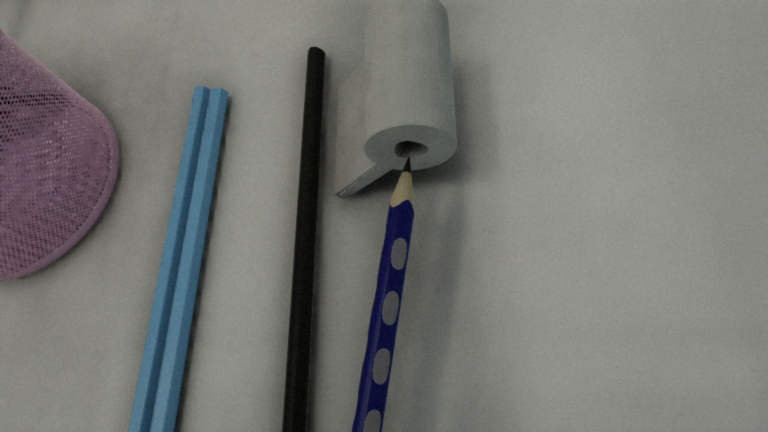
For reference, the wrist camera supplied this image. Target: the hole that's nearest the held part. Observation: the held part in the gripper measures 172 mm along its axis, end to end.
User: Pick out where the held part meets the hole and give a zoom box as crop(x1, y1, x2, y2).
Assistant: crop(350, 130, 480, 260)
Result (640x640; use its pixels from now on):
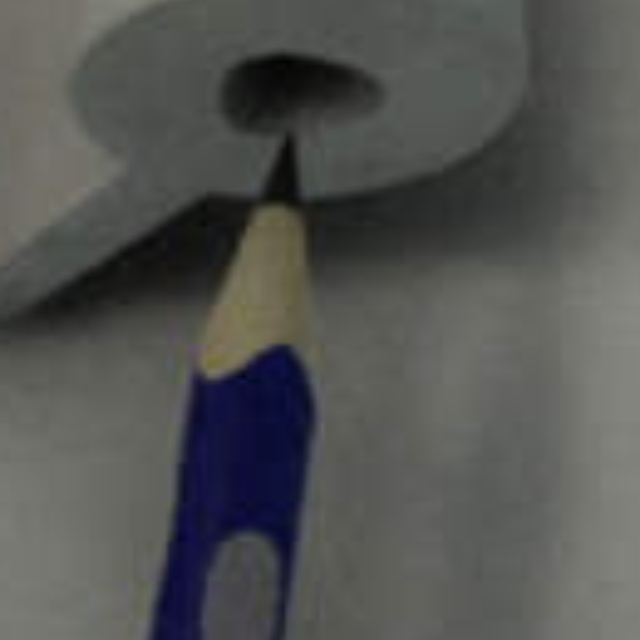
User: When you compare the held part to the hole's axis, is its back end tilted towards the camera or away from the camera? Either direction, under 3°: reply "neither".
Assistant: away
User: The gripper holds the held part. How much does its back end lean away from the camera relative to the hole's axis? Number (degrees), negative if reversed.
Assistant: 4
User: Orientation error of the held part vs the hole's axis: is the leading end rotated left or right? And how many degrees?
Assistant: right, 10°
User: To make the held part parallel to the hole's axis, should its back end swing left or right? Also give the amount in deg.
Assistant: right, 10°
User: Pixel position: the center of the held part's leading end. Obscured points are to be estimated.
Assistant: (291, 135)
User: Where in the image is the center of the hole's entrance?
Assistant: (295, 96)
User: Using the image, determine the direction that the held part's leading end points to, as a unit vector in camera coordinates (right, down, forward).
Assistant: [0.16, -0.95, 0.27]
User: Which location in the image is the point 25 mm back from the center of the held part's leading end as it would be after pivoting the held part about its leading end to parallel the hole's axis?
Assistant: (302, 559)
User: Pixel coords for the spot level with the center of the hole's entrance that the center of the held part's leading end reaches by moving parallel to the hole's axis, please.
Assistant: (289, 94)
